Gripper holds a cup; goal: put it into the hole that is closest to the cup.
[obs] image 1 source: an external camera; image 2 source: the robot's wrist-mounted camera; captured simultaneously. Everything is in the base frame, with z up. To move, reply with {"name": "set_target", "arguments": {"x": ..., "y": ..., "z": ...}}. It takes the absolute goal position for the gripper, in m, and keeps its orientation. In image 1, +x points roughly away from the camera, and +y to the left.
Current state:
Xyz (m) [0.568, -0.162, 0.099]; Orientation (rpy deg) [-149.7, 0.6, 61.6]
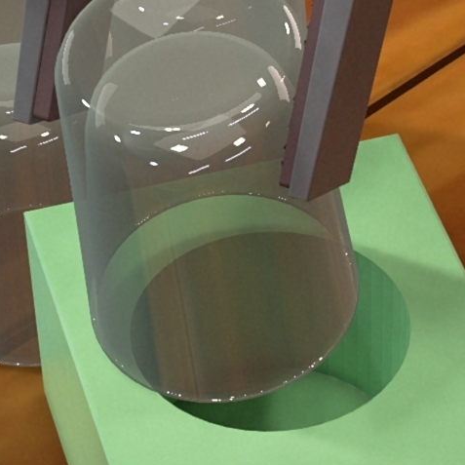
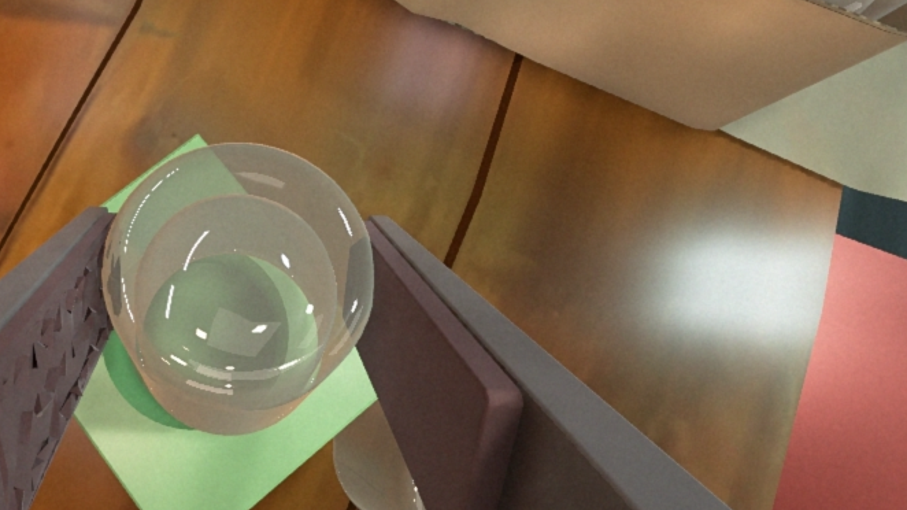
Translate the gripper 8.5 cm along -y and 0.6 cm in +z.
{"name": "set_target", "arguments": {"x": 0.568, "y": -0.247, "z": 0.105}}
